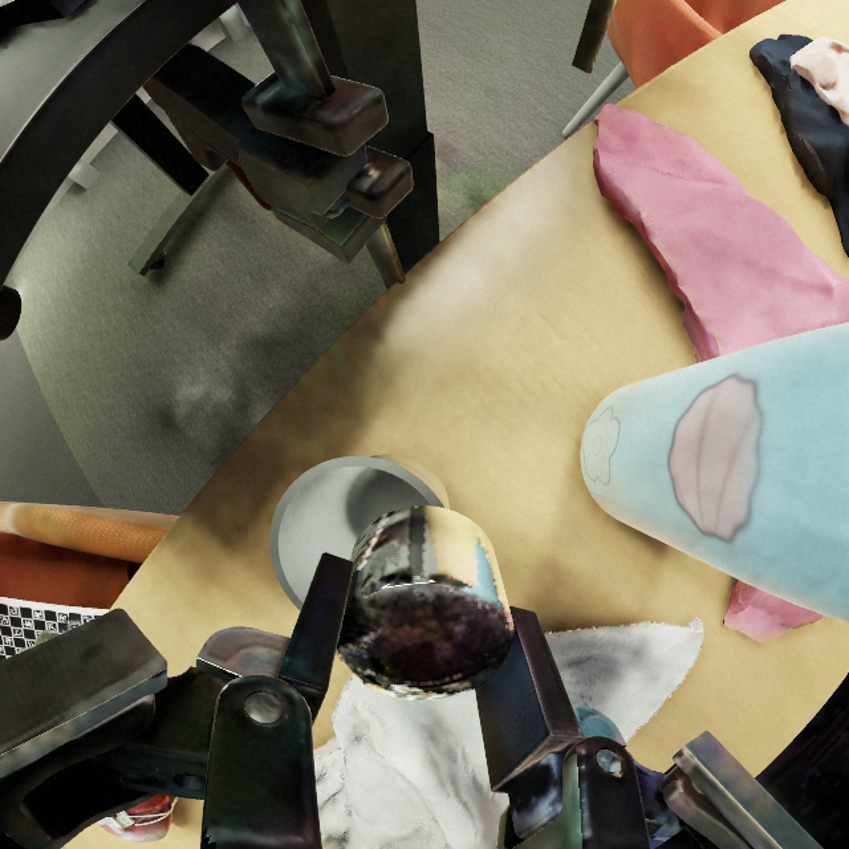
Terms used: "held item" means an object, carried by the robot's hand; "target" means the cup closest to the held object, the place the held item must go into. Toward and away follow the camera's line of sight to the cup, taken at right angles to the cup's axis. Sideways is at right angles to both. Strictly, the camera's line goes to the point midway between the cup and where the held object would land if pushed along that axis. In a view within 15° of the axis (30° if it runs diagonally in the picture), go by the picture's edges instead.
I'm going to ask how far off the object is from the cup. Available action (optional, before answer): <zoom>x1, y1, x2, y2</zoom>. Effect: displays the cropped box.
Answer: <zoom>250, 349, 750, 849</zoom>
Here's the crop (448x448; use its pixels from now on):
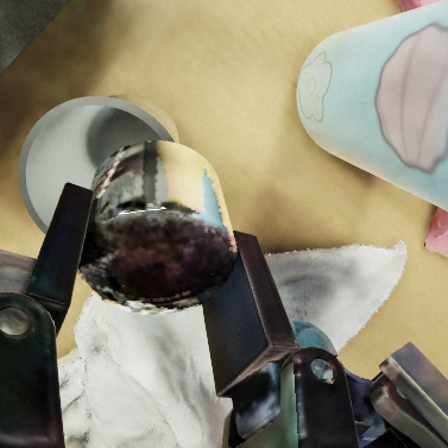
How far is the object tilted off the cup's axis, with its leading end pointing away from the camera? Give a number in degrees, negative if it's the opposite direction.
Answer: -14
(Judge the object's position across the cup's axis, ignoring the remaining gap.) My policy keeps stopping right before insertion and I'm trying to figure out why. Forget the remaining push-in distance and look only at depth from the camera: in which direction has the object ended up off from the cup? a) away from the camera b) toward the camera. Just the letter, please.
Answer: b
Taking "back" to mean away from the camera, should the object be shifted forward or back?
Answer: back
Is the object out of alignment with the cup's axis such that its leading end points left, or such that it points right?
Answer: Left
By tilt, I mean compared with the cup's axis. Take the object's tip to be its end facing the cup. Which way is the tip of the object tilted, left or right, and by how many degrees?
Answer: Left, 10 degrees
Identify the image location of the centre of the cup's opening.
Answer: (98, 182)
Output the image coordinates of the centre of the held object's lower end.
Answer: (155, 196)
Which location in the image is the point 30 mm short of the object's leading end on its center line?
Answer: (154, 270)
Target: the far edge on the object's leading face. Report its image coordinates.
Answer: (128, 239)
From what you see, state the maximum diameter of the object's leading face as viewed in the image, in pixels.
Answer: 129 px
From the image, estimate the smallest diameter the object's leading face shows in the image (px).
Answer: 104 px
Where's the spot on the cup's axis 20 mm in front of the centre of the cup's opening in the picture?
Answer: (83, 201)
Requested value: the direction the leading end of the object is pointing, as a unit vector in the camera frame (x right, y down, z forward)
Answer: [0.00, -0.27, 0.96]
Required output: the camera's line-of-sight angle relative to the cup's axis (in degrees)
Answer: 20°
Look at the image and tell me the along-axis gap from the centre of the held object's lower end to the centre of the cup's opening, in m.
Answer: 0.0140 m
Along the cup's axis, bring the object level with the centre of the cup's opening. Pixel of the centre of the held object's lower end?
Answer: (158, 183)
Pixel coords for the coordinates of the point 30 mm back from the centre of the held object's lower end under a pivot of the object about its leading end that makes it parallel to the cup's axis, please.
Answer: (146, 238)
